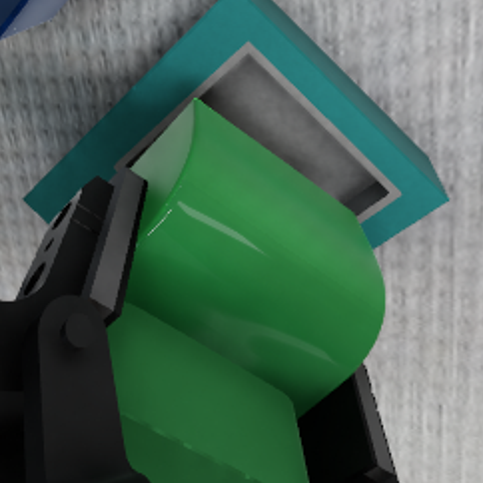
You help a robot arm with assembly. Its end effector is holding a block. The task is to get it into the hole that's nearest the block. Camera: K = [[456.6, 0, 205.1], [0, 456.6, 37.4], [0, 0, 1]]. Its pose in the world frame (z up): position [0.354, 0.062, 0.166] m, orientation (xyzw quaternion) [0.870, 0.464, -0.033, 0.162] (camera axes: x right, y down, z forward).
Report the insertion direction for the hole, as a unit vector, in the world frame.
[0.00, 0.00, -1.00]

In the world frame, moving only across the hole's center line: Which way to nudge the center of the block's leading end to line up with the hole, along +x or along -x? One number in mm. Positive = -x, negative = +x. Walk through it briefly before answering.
Move right ≈ 7.8 mm, along [0.74, 0.68, 0.00]
Move farther from the camera ≈ -6.6 mm, along [0.68, -0.74, 0.00]
x: 7.8 × 0.74 + -6.6 × 0.68 = 1.3 mm
=> -1.3

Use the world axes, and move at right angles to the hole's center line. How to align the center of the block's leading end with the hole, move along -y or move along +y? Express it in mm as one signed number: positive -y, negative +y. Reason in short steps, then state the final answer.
Move right ≈ 7.8 mm, along [0.74, 0.68, 0.00]
Move farther from the camera ≈ -6.6 mm, along [0.68, -0.74, 0.00]
y: 7.8 × 0.68 + -6.6 × -0.74 = 10.2 mm
=> -10.2

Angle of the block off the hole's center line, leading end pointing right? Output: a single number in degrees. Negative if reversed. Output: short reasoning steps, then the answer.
Leading end at [209, 230]
50 mm back along its center line: [221, 409]
If it were straight, that would be at [158, 394]
The difference has a component of 64.7 px right
At about 5.16 px/mm, that's 64.7 / 5.16 = 12.5 mm
Its back end leans asin(12.5 / 50) = 14° that way, so its leading end points left
=> -14

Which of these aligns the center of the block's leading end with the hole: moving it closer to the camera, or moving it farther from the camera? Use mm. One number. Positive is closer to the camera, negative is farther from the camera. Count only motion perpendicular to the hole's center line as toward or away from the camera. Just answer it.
6.6

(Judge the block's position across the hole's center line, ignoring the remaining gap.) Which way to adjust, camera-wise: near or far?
Near.

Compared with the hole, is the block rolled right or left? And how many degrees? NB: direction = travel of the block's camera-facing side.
4° left

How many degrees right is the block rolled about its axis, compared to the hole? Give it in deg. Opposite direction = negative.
-4

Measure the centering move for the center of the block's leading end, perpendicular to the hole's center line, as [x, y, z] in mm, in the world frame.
[1.3, 10.1, 0.0]

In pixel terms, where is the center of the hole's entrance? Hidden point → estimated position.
[248, 179]

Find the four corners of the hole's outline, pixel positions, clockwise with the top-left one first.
[122, 168], [247, 51], [390, 193], [248, 290]

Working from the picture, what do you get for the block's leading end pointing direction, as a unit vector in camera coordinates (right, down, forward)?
[-0.04, -0.31, 0.95]

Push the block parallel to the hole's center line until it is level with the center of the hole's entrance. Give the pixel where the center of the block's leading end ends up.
[222, 189]

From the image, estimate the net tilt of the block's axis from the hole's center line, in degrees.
15
